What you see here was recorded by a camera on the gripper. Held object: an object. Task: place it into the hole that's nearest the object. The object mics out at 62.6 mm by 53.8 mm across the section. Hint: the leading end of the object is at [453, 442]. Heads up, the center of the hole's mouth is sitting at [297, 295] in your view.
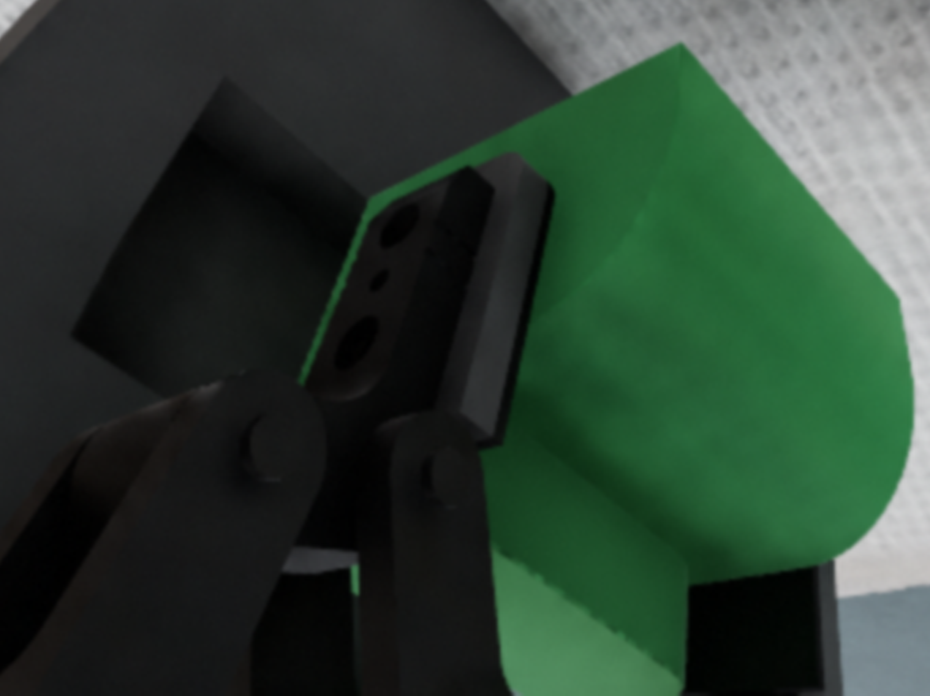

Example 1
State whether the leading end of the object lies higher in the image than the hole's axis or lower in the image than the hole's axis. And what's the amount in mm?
30.4 mm lower

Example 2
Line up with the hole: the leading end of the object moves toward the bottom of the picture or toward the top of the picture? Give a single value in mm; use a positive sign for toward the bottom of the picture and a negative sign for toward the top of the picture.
-30.4

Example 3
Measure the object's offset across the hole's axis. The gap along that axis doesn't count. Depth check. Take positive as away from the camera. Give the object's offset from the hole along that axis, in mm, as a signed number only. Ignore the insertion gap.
+5.1

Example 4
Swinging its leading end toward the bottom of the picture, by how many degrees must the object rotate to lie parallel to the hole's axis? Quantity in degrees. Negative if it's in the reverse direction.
-1
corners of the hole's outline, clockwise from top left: [224, 75], [450, 272], [376, 538], [62, 331]
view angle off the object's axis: 47°
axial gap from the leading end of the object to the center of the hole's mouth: 20.7 mm
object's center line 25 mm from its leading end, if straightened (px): [578, 409]
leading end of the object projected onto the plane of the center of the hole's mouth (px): [364, 466]
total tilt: 1°
